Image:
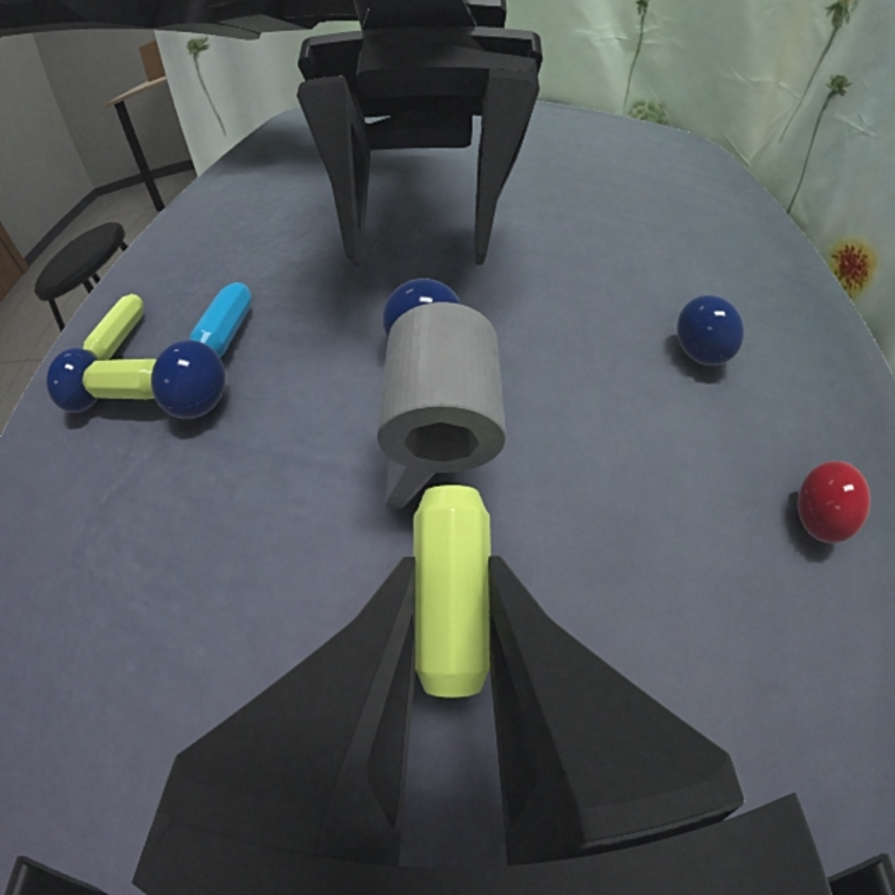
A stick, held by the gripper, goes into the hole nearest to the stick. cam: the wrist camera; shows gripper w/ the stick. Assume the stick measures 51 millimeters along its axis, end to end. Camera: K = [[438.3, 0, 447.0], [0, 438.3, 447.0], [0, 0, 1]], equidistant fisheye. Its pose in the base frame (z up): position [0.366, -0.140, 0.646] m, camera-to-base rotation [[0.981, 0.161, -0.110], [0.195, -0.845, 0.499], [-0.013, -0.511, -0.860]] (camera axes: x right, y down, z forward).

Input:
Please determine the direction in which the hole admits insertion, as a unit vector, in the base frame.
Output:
[-0.19, 0.98, 0.00]
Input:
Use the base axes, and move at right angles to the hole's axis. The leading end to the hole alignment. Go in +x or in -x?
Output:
-x
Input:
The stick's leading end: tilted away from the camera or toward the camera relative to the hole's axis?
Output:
Toward
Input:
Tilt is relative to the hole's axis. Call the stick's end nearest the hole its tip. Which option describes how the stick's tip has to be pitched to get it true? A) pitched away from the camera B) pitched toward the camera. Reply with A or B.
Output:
A
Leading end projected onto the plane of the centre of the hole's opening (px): (451, 450)
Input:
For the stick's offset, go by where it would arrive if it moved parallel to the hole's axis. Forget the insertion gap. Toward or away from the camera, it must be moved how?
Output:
Toward the camera
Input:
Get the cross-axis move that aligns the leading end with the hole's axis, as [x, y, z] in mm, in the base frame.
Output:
[-2.5, -0.5, 3.8]
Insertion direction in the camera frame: [0.00, -0.86, 0.51]
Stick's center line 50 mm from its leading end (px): (452, 686)
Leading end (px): (451, 491)
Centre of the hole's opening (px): (441, 443)
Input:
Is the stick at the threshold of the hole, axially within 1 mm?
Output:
No
